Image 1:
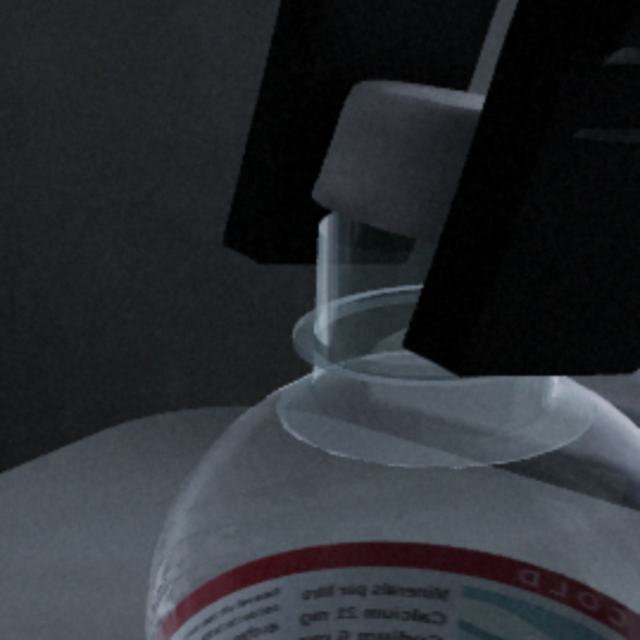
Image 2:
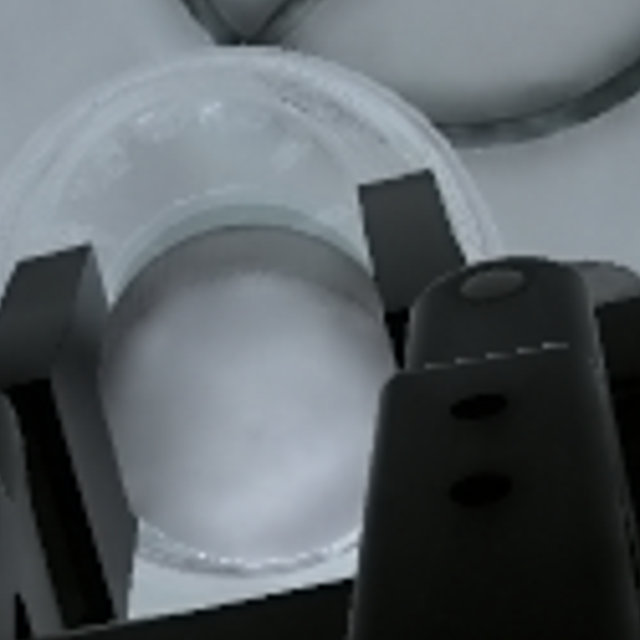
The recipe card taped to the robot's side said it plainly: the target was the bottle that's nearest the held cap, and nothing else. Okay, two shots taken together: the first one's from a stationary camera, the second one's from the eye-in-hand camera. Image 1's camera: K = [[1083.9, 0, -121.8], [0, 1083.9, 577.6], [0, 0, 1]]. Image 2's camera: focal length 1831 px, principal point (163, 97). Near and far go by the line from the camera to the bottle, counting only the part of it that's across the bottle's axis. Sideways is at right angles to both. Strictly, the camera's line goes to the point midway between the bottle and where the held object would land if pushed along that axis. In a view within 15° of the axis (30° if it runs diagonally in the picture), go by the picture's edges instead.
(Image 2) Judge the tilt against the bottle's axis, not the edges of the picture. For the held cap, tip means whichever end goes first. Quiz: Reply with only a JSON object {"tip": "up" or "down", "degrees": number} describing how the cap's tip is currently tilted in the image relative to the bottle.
{"tip": "up", "degrees": 17}

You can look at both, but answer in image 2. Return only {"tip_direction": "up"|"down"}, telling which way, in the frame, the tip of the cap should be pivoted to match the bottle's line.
{"tip_direction": "down"}

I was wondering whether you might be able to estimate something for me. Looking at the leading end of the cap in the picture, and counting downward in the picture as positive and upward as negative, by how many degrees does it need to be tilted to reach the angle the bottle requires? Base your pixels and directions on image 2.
+17°

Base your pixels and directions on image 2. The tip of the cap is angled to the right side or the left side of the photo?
It is angled to the right side.

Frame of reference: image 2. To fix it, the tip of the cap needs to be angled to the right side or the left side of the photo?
It needs to be angled to the left side.

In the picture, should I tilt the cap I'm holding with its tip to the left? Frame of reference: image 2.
Yes
